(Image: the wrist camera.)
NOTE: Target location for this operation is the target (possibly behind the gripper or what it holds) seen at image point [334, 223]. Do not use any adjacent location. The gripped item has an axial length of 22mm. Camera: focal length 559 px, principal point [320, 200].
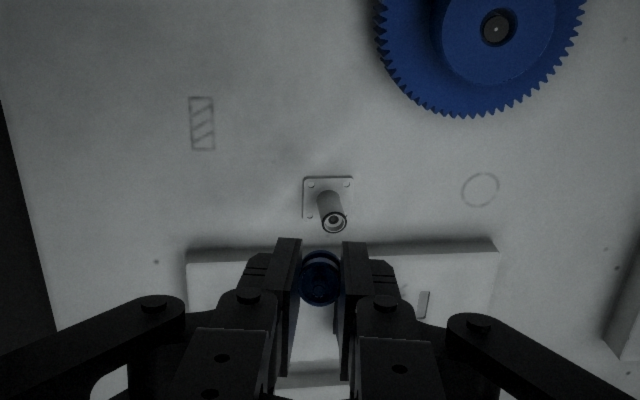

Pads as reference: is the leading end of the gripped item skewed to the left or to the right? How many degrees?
0°
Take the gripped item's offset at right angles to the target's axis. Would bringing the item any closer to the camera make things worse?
No
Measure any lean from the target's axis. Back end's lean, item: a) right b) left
b
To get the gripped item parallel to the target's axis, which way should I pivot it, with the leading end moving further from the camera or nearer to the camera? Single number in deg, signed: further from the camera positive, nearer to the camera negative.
-25
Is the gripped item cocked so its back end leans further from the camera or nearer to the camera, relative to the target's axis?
Nearer
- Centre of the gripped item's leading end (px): [320, 272]
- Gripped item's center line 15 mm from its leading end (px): [319, 284]
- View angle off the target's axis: 33°
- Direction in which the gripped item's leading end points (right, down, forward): [0.03, -0.10, 0.99]
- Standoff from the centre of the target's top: 21.1 mm
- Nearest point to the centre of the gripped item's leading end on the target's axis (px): [345, 260]
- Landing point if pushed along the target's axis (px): [312, 233]
